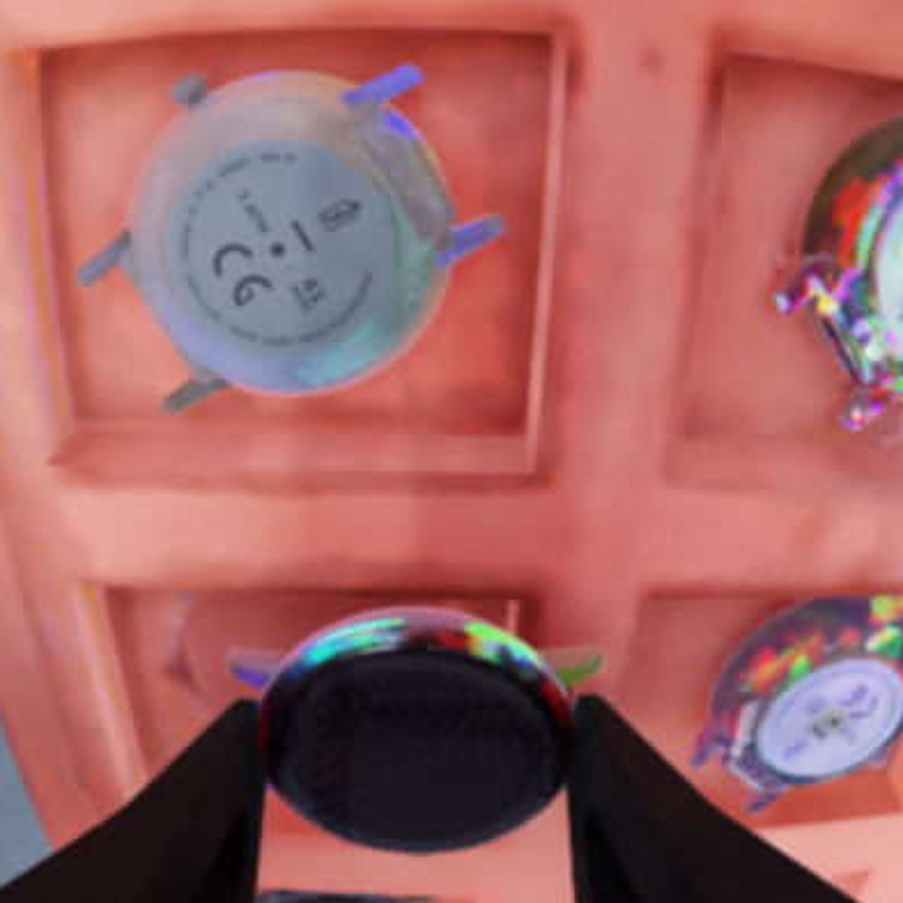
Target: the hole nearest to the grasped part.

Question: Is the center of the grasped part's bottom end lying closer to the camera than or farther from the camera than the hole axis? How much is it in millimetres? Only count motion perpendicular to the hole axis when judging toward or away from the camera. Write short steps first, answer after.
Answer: Leading end at (416, 708), hole at (295, 730)
Gap along the axis ≈ 10.9 mm
Pushed straight in, it lands at (418, 658)
Its miss has a component of 87.2 px closer to the camera
Scale that way ≈ 4.65 px/mm
Offset = 87.2 / 4.65 = 18.8 mm
Answer: Closer, 18.8 mm
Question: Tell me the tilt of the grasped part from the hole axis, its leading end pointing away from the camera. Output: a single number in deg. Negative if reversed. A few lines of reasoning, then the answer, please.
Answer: Leading end at (416, 708)
10 mm back along its center line: (414, 758)
If it were straight, that would be at (414, 759)
The difference has a component of 0.8 px closer to the camera
At about 5.2 px/mm, that's 0.8 / 5.2 = 0.2 mm
Its rear end leans asin(0.2 / 10) = 1° that way, so its leading end points farther from the camera
Answer: 1
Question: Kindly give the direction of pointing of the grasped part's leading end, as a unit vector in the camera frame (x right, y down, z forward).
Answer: [0.02, -0.46, 0.89]
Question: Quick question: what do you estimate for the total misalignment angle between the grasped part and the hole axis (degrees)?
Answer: 1°
